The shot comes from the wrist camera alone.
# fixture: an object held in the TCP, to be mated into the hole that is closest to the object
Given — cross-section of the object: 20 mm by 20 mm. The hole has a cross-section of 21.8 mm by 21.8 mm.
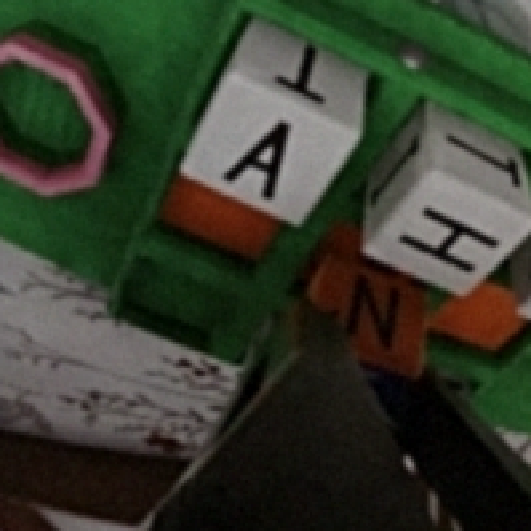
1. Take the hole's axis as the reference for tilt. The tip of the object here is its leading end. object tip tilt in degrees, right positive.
5
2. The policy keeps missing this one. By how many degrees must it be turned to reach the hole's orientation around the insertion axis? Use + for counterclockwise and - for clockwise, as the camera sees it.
-6°
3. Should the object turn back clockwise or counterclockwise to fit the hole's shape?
clockwise
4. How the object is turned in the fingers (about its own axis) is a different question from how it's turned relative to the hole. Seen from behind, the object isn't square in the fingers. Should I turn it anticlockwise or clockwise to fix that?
clockwise
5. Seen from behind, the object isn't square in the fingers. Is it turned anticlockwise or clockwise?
anticlockwise
